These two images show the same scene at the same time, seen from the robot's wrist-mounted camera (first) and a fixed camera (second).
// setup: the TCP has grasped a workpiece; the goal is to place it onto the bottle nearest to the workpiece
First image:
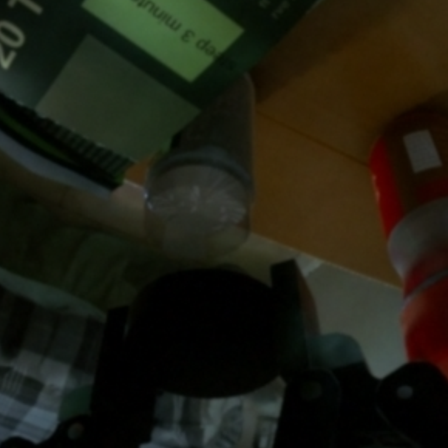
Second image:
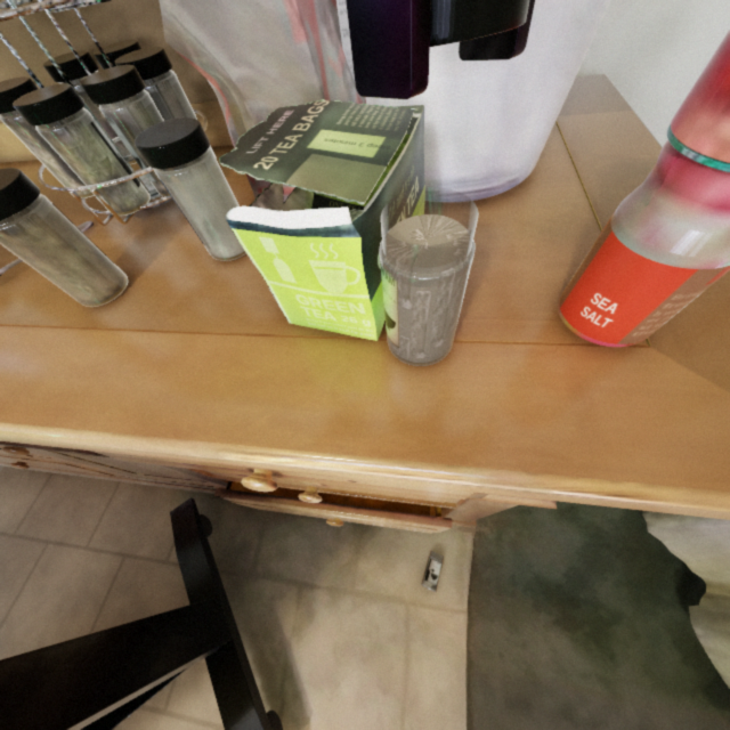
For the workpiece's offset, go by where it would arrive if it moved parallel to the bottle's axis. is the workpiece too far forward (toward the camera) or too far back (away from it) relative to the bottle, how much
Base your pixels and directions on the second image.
too far back, 13.4 mm
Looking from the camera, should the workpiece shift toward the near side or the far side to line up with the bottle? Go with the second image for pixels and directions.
Near side
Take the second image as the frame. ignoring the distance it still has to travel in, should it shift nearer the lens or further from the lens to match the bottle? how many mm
nearer the lens, 13.4 mm
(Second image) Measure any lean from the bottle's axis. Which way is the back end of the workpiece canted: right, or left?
It's canted left.
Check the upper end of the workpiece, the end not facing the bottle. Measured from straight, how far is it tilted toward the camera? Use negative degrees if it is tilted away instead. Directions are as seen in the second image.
-8.1°
